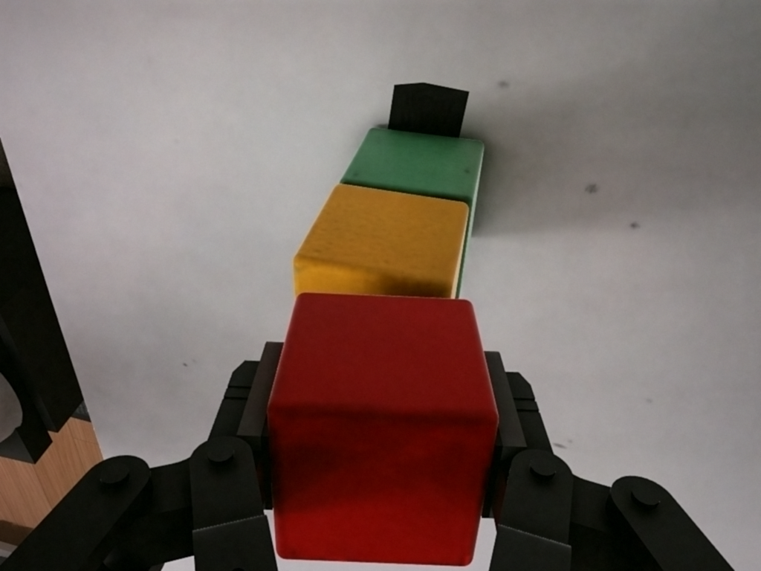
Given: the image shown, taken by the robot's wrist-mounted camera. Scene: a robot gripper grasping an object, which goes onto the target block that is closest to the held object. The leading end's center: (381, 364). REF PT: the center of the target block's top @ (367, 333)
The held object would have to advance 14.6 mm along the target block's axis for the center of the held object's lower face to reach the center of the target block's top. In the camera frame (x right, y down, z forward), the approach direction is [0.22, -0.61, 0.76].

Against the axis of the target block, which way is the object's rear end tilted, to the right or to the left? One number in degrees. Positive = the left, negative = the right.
-9

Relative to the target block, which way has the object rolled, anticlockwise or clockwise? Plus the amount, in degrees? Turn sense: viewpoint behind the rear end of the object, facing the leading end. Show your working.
Across its leading end, its midline runs from (299, 360) to (462, 368)
Matched to the target block, that would run from (299, 359) to (462, 369)
So it's rolled about 1° anticlockwise
Final answer: 1 degree anticlockwise

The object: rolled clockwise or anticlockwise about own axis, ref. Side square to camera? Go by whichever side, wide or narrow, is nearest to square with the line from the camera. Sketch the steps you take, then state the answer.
Across its leading end, its midline runs from (299, 360) to (462, 368)
Square to the camera, that would run from (299, 362) to (462, 366)
So it's rolled about 2° clockwise
Final answer: clockwise

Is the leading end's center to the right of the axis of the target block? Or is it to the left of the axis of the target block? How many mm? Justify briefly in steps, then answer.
Leading end at (381, 364), target block at (367, 333)
Gap along the axis ≈ 14.6 mm
Pushed straight on, it lands at (391, 330)
Its miss has a component of 22.4 px to the right
Scale that way ≈ 3.29 px/mm
Offset = 22.4 / 3.29 = 6.8 mm
Final answer: 6.8 mm right

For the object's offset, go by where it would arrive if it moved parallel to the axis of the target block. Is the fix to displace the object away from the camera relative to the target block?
Yes

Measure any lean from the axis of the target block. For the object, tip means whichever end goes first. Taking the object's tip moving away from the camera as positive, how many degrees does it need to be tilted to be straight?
-12°

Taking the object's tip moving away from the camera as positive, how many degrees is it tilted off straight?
12°

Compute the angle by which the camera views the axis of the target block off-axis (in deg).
45

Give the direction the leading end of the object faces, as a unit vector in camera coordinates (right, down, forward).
[0.01, -0.49, 0.87]

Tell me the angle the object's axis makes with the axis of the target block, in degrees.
15
